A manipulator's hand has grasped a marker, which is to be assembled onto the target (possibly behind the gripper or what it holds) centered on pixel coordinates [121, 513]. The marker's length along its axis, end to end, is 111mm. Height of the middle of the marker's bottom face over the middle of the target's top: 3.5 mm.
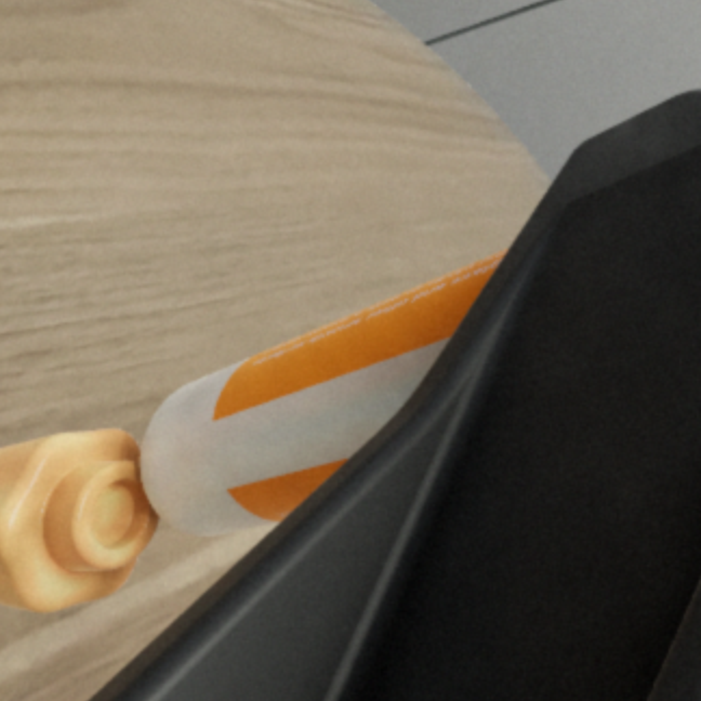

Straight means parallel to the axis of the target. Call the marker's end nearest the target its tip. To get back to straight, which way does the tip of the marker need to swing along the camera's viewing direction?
Toward the camera
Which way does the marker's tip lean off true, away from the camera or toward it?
Away
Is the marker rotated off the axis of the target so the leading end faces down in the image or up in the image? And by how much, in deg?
5.4° down
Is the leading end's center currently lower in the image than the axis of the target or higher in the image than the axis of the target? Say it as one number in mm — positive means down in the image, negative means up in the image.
-5.6
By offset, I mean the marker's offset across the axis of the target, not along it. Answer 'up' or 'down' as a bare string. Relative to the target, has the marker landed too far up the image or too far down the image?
up
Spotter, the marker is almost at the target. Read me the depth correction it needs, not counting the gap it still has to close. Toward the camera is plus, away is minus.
+8.8 mm
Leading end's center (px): (212, 454)
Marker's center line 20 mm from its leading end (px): (307, 425)
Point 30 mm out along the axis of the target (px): (324, 505)
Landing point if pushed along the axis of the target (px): (193, 456)
